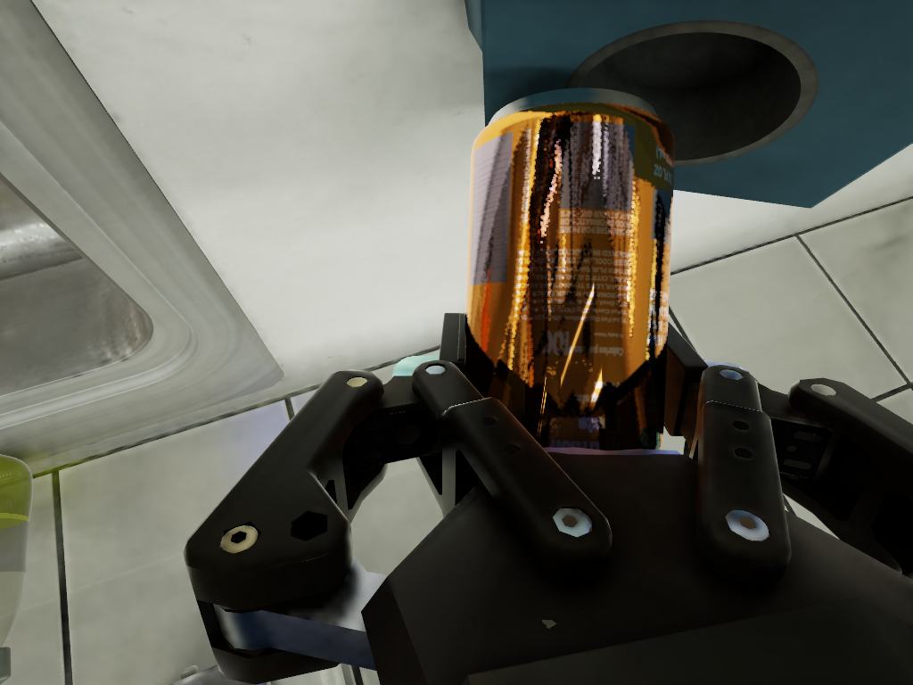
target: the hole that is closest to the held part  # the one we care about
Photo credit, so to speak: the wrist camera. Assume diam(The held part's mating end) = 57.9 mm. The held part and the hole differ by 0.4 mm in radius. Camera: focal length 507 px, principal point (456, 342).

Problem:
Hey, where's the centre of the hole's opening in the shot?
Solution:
(677, 108)
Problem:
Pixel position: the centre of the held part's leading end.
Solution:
(569, 126)
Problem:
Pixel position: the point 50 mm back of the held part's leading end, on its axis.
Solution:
(564, 295)
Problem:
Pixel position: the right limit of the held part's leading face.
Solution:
(658, 120)
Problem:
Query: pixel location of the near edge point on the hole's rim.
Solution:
(701, 32)
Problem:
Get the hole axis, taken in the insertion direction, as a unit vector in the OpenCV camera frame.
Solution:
[0.18, -0.98, 0.12]
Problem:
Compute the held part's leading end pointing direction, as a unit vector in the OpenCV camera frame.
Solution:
[0.03, -1.00, -0.01]
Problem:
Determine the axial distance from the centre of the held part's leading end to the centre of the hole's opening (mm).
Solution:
7.5 mm
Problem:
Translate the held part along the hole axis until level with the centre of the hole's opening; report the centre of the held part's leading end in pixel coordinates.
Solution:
(573, 103)
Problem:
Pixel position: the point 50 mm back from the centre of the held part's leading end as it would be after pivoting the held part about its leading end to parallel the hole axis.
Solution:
(543, 289)
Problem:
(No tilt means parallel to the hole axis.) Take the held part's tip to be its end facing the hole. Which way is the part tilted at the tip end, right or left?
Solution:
Left
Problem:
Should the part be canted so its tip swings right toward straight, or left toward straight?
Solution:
Right
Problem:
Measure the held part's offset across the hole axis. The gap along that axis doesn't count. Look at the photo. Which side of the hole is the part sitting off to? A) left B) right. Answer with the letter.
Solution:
A
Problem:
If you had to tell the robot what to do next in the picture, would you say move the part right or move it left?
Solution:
I'd say move it right.
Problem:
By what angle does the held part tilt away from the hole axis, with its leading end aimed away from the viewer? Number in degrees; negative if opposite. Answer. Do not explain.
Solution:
-9.3
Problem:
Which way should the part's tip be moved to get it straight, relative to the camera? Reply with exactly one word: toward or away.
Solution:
away
